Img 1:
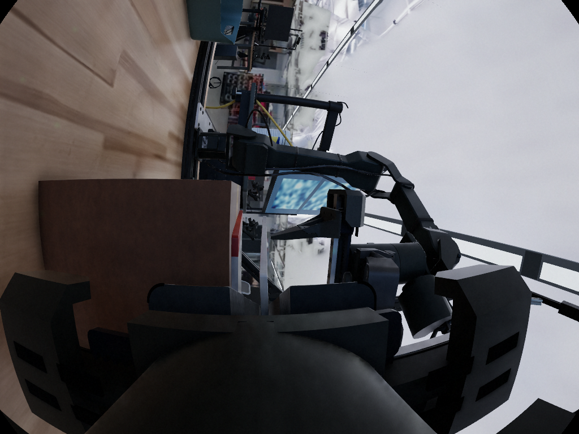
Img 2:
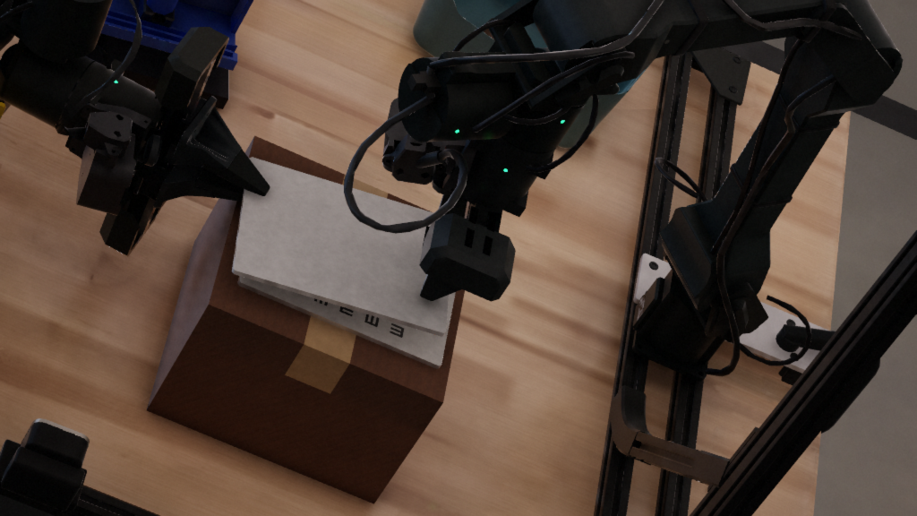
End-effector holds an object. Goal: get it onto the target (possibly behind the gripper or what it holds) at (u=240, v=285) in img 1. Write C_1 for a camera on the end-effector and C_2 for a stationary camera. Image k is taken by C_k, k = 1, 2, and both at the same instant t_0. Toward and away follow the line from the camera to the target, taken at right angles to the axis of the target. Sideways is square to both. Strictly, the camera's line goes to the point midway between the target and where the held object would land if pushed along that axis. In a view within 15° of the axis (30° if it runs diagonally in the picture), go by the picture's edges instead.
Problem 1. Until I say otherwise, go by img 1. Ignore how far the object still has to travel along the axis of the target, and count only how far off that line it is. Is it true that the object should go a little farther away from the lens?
Yes

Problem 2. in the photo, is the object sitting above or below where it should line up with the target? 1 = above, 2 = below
2

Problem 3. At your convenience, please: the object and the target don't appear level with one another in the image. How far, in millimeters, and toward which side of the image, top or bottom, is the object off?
Toward the bottom, 14.6 mm

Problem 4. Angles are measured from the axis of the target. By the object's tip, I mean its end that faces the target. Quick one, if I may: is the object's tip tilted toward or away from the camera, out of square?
Away

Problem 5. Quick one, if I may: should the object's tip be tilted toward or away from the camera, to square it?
Toward

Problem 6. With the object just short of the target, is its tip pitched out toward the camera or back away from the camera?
Back away from the camera
